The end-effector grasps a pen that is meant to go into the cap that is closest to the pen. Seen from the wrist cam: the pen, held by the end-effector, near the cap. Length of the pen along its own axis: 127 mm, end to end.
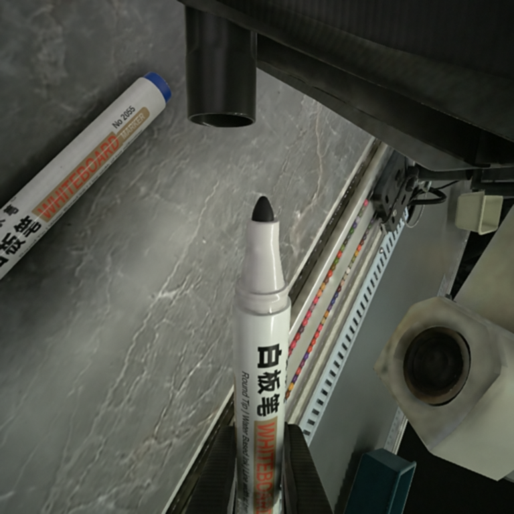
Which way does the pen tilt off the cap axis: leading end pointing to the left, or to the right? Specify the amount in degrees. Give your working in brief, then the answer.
Leading end at [263, 195]
50 mm back along its center line: [260, 387]
If it were straight, that would be at [258, 402]
The difference has a component of 2.3 px to the right
At about 3.9 px/mm, that's 2.3 / 3.9 = 0.6 mm
Its back end leans asin(0.6 / 50) = 1° that way, so its leading end points to the left
Answer: 1° left
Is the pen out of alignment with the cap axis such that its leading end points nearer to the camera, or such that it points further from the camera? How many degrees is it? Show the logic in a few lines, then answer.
If it were straight, the pen would be seen about 92° from end-on
It's seen about 98° from end-on
Its back end leans 98 - 92 = 6° further from the camera, so its leading end points nearer to the camera
Answer: 6° nearer
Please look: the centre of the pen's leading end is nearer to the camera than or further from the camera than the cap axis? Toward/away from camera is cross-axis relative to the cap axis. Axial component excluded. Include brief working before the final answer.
Leading end at [263, 195], cap at [221, 121]
Gap along the axis ≈ 14.8 mm
Pushed straight in, it lands at [264, 115]
Its miss has a component of 6.7 px nearer to the camera
Scale that way ≈ 1.14 px/mm
Offset = 6.7 / 1.14 = 5.9 mm
Answer: Nearer
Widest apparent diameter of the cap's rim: 60 px
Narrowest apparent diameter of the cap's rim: 13 px
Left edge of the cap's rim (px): [191, 120]
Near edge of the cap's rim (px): [219, 114]
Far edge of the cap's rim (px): [223, 127]
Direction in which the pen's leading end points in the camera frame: [0.01, -0.94, -0.35]
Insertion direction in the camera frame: [0.02, -0.97, -0.25]
